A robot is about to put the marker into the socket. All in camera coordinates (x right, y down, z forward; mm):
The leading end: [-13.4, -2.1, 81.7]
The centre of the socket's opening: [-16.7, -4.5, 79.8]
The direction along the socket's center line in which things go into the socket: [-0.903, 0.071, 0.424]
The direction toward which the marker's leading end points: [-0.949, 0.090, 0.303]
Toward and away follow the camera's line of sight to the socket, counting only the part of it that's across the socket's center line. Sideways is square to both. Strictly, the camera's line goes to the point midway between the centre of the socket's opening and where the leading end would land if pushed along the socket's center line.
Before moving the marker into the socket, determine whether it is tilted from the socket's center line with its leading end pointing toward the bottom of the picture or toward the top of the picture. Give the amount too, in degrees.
0 degrees
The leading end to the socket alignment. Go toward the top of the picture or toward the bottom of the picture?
Up
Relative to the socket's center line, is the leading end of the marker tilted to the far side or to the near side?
Near side
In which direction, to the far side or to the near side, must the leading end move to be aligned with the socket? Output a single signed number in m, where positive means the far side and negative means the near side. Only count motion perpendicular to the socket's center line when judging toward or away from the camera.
-0.0028
